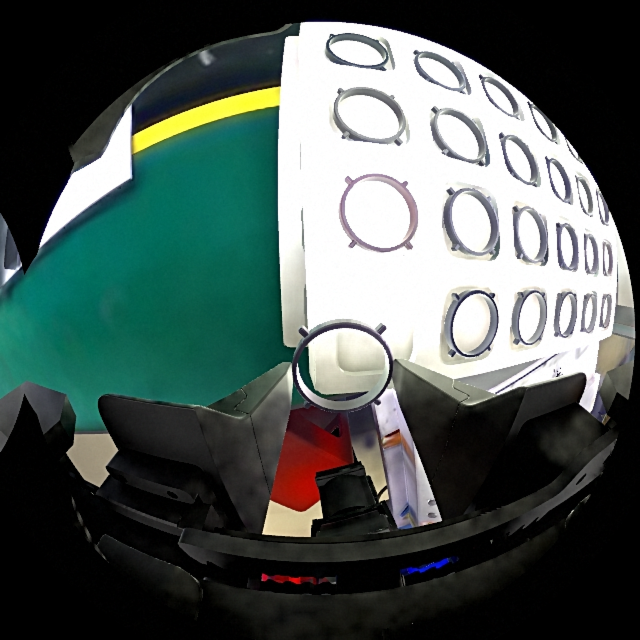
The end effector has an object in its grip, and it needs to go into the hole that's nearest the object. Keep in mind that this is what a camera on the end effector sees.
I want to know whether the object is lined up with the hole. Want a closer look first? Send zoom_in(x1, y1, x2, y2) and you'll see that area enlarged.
zoom_in(150, 170, 480, 500)
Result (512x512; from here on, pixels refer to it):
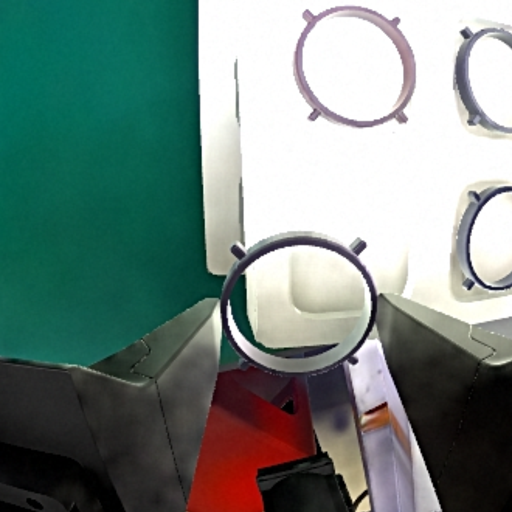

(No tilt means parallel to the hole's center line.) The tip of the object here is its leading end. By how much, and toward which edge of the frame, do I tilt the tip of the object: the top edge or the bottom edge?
7° toward the bottom edge

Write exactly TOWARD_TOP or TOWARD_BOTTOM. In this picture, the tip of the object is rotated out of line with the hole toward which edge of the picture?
TOWARD_TOP

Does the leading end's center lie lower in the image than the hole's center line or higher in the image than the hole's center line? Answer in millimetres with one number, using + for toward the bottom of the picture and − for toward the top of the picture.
11.1

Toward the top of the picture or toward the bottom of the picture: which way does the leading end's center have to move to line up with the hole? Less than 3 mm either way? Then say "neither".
Up

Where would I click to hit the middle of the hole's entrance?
(356,249)

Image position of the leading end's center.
(298,302)

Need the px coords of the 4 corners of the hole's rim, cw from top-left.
(286,177), (420,178), (412,311), (287,322)

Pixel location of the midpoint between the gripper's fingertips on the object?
(294,314)

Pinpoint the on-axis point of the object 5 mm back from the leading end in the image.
(299,310)

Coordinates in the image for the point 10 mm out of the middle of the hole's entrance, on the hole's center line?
(366,255)

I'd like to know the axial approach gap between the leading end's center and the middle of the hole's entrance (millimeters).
22.0 mm

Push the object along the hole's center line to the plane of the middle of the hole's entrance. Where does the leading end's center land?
(286,281)

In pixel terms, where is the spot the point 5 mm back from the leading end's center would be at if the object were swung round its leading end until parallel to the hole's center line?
(301,308)

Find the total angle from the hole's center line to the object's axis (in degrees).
9°
